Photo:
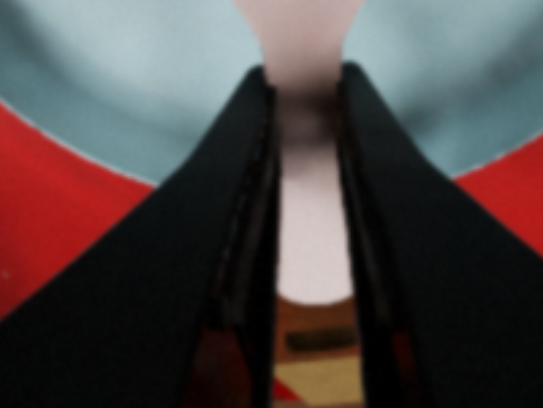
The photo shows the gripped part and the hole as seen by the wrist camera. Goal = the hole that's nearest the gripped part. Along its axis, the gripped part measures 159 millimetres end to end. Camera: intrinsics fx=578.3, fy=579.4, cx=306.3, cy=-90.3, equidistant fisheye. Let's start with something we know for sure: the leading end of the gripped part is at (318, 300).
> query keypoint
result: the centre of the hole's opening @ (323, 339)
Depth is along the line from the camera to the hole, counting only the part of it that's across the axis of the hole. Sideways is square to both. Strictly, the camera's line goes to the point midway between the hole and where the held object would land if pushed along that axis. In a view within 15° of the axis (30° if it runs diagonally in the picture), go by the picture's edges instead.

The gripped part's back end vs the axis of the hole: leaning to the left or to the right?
Right
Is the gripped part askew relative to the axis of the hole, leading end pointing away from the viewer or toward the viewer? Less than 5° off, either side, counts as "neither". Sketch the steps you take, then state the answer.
Leading end at (318, 300)
50 mm back along its center line: (313, 217)
If it were straight, that would be at (256, 208)
The difference has a component of 32.7 px toward the viewer
At about 3.4 px/mm, that's 32.7 / 3.4 = 9.6 mm
Its back end leans asin(9.6 / 50) = 11° that way, so its leading end points away from the viewer
Final answer: Away
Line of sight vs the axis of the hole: 27°
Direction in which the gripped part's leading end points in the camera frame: [0.04, 0.87, 0.49]
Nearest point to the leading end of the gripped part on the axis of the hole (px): (300, 312)
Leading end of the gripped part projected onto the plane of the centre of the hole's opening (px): (338, 328)
